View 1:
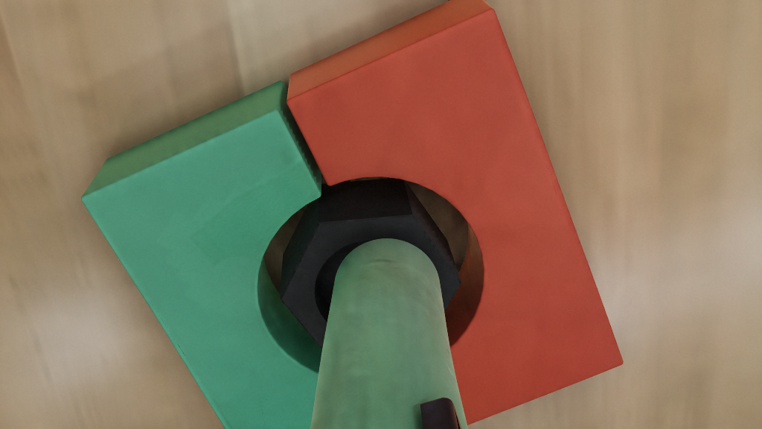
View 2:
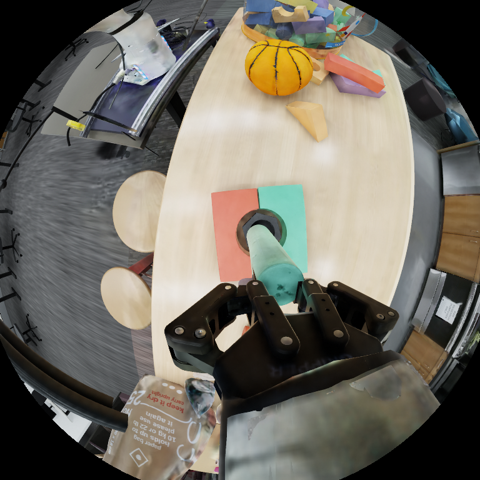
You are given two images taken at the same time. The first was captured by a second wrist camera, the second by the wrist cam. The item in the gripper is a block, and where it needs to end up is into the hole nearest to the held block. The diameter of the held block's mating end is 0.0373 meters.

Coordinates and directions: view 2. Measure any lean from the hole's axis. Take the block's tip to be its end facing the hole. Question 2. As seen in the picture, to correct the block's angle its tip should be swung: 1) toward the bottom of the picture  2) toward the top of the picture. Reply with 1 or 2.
1

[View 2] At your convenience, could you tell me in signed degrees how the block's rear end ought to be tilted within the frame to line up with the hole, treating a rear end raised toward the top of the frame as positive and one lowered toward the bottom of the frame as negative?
+9°

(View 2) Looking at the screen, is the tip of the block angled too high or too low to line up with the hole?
Too high

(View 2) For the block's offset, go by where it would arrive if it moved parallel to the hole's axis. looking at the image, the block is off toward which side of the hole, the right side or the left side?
the left side

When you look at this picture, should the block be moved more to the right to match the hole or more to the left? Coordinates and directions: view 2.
right

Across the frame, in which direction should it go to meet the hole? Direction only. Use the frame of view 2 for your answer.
right

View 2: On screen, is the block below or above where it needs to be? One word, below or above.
below

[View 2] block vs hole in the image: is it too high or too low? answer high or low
low

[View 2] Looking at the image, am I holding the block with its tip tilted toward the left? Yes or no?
Yes

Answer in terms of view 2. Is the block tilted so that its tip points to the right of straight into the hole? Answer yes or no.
no
